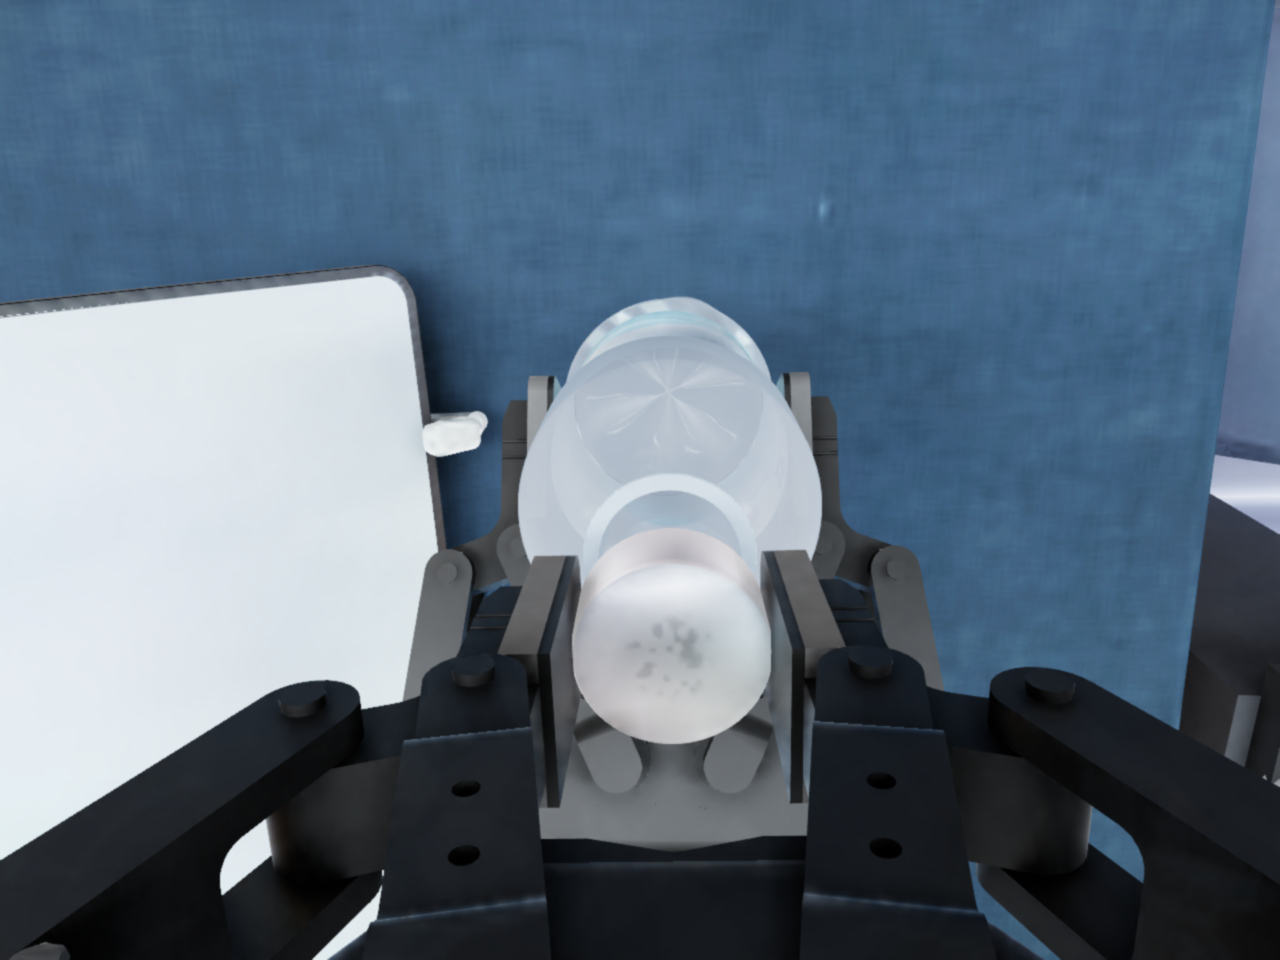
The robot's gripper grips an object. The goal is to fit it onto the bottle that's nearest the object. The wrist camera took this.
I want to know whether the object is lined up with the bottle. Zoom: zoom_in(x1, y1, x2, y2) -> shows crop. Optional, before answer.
zoom_in(510, 410, 830, 730)
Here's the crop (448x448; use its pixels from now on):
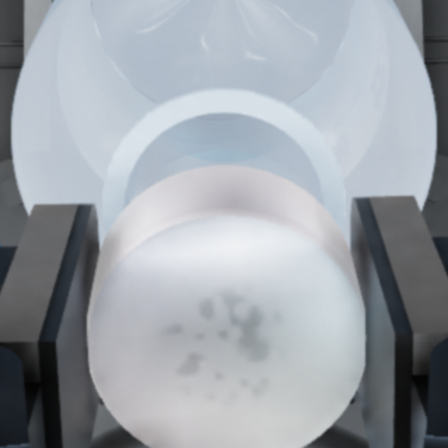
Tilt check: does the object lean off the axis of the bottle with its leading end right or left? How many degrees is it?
1 degree left
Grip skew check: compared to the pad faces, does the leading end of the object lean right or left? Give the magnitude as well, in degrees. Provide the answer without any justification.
0 degrees
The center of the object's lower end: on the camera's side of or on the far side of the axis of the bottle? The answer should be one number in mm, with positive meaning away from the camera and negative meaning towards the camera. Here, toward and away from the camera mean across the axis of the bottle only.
3
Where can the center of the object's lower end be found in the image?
[224, 287]
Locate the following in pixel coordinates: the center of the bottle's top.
[223, 207]
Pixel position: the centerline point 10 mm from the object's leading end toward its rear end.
[226, 325]
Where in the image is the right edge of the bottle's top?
[347, 206]
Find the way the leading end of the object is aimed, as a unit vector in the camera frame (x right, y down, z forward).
[0.02, -0.29, 0.96]
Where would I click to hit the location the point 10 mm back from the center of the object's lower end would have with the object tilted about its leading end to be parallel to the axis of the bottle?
[225, 326]
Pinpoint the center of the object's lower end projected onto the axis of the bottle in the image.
[223, 264]
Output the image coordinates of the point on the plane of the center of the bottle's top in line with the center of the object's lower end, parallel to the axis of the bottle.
[224, 227]
